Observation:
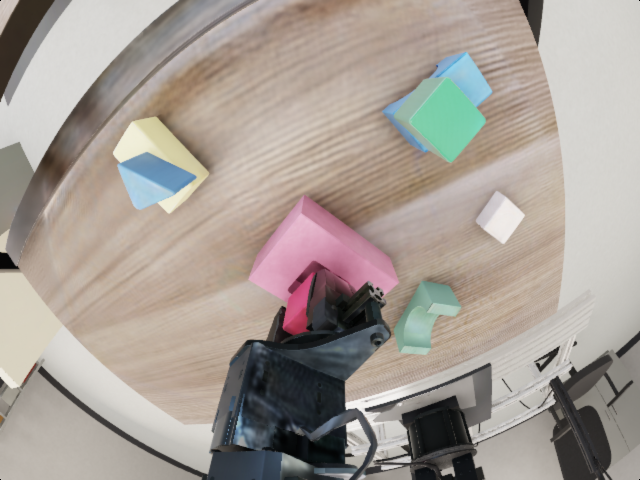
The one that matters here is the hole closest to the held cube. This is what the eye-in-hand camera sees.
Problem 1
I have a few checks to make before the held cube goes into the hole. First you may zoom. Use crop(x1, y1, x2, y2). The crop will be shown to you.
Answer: crop(260, 230, 380, 350)
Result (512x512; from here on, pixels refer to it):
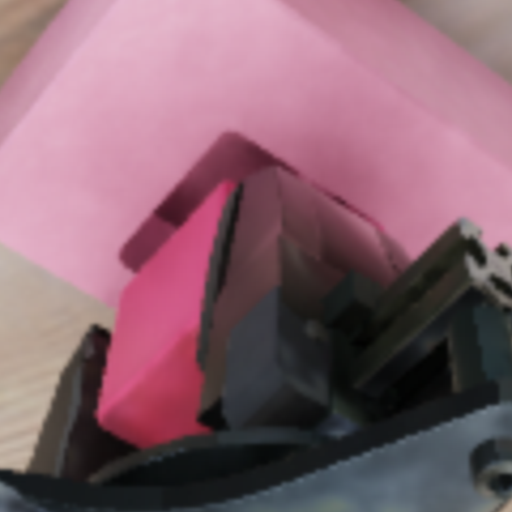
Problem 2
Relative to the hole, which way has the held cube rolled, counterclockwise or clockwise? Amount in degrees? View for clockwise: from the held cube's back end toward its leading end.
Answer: 1 deg clockwise
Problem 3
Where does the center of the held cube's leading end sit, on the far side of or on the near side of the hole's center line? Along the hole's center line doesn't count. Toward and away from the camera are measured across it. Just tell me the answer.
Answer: Far side
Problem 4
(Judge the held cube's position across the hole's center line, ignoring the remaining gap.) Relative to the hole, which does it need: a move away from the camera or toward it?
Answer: toward
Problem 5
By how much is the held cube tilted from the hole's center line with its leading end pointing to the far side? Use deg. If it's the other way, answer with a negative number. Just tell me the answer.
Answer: 1
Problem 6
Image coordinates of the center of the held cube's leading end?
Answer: (246, 285)
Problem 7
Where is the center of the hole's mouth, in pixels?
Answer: (251, 247)
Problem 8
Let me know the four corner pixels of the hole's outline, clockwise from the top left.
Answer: (229, 126), (396, 234), (270, 350), (108, 257)
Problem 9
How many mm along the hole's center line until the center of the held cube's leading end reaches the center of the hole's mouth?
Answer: 5.5 mm
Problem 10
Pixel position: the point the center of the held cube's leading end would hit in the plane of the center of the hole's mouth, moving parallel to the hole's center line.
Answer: (247, 262)
